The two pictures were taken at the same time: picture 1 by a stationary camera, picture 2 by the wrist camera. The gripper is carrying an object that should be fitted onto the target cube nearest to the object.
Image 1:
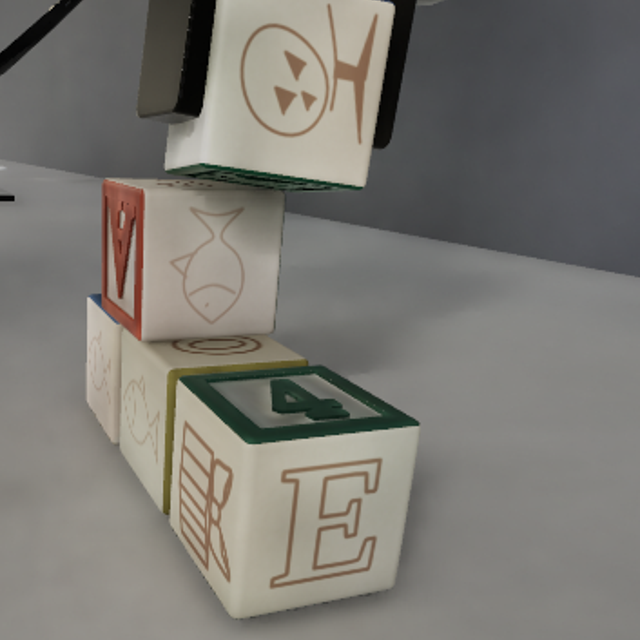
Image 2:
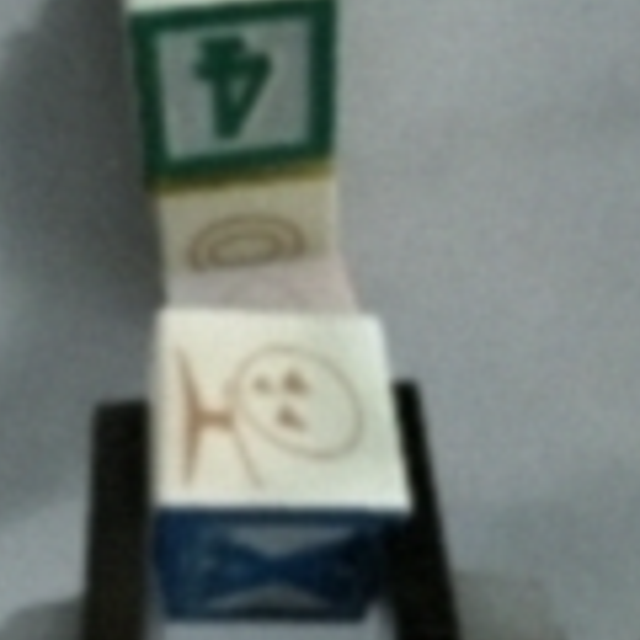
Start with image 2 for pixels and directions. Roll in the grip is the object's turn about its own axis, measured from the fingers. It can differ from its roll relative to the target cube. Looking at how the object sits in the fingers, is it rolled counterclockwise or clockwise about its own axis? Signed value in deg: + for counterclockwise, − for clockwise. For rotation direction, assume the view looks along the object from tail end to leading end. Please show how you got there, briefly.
Across its leading end, its midline runs from (150, 372) to (360, 379)
Square in the fingers, that would run from (151, 382) to (362, 368)
So it's rolled about 9° clockwise
Answer: -9
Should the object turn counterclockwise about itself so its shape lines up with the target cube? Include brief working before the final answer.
Across its leading end, its midline runs from (150, 372) to (360, 379)
Matched to the target cube, that would run from (151, 381) to (362, 370)
So it's rolled about 8° clockwise
Answer: yes
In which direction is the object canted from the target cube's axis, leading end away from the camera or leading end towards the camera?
towards
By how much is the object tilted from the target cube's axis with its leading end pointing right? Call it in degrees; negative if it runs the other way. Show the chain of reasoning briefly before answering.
Leading end at (256, 375)
30 mm back along its center line: (269, 569)
If it were straight, that would be at (298, 555)
The difference has a component of 31.8 px left
At about 8.15 px/mm, that's 31.8 / 8.15 = 3.9 mm
Its tail end leans asin(3.9 / 30) = 7° that way, so its leading end points right
Answer: 7
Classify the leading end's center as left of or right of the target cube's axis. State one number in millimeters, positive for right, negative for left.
-4.0
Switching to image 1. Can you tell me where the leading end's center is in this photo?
(256, 181)
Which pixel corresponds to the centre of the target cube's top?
(225, 351)
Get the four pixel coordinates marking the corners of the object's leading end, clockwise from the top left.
(162, 173), (199, 166), (367, 191), (300, 193)
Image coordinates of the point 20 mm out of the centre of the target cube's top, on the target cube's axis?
(232, 250)
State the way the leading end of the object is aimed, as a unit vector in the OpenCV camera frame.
[-0.12, 0.97, 0.19]
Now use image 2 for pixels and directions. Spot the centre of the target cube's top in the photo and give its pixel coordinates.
(247, 224)
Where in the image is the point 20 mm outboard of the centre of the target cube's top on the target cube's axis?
(269, 309)
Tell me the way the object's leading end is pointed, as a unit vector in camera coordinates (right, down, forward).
[-0.06, -0.73, 0.68]
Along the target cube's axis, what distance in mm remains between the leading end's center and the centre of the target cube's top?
32.6 mm
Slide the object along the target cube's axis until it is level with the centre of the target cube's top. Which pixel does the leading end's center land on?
(223, 228)
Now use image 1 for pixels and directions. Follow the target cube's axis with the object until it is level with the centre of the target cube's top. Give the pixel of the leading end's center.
(243, 350)
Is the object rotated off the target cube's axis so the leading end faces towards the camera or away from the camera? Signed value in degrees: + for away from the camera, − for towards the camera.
-7
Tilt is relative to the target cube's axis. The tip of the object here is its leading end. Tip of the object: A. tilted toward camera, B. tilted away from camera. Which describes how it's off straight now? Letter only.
A
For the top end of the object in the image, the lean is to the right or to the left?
right
